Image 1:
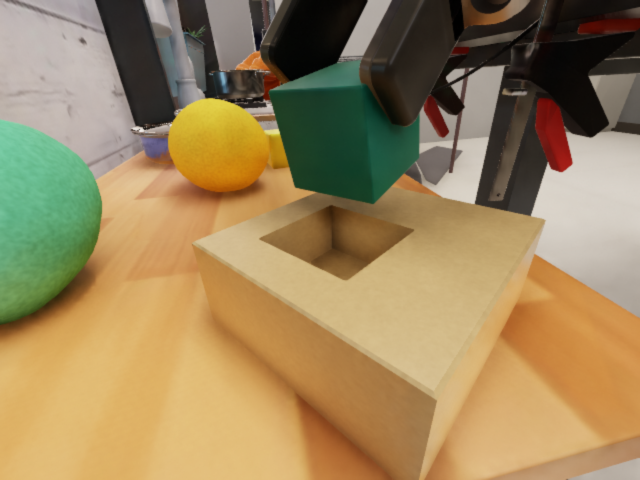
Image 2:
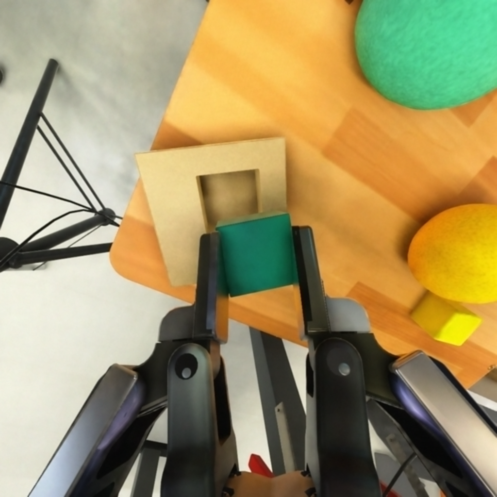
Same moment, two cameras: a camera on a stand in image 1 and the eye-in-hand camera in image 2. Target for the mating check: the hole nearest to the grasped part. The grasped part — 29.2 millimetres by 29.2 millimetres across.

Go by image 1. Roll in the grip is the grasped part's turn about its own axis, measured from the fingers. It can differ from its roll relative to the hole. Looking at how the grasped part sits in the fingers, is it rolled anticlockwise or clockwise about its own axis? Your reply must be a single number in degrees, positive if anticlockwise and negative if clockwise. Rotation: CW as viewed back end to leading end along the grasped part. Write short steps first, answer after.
Across its leading end, its midline runs from (321, 168) to (399, 179)
Square in the fingers, that would run from (323, 166) to (396, 181)
So it's rolled about 5° anticlockwise
Answer: 5

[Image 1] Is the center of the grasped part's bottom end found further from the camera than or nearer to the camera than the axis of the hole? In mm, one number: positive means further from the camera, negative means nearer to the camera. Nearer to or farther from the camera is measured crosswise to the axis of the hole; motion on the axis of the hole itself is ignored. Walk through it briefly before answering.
Image 1: leading end at (356, 173), hole at (336, 234)
Image 2: leading end at (251, 243), hole at (231, 203)
Let g be the gap along the axis, d the offset away from image 1's camera, and s the offset to the right in image 1
s ≈ 5.9 mm
In image 1 it looks 19.3 mm out along the axis: 0.89 g + 0.46 d - 0.02 s = 19.3
In image 2 it looks 21.6 mm out along the axis: 0.24 g + 0.8 d + 0.55 s = 21.6
Solving: g = 11.8 mm, d = 19.4 mm
Answer: 19.4

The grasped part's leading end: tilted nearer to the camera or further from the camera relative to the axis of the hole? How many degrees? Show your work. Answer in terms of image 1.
If it were straight, the grasped part would be seen about 74° from end-on
It's seen about 64° from end-on
Its back end leans 74 - 64 = 10° nearer to the camera, so its leading end points further from the camera
Answer: 10° further

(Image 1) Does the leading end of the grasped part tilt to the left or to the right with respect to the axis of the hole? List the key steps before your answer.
Leading end at (356, 173)
20 mm back along its center line: (348, 108)
If it were straight, that would be at (357, 105)
The difference has a component of 9.9 px to the left
At about 3.55 px/mm, that's 9.9 / 3.55 = 2.8 mm
Its back end leans asin(2.8 / 20) = 8° that way, so its leading end points to the right
Answer: right
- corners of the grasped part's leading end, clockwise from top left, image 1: (294, 188), (344, 150), (420, 158), (373, 205)
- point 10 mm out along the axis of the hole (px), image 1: (336, 201)
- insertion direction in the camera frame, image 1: [0.04, 0.88, 0.48]
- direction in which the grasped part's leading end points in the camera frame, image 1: [0.19, 0.78, 0.60]
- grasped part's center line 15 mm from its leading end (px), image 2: (255, 249)
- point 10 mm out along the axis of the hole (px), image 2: (232, 208)
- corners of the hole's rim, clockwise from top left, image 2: (195, 175), (259, 168), (263, 228), (206, 235)
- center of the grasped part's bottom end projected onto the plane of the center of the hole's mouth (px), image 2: (248, 235)
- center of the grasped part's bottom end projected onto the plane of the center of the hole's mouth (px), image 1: (356, 207)

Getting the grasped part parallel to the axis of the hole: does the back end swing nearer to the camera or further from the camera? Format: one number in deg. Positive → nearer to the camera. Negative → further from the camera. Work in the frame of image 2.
-13

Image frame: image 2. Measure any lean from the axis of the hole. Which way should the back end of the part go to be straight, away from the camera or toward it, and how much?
Away from the camera, 13 degrees.
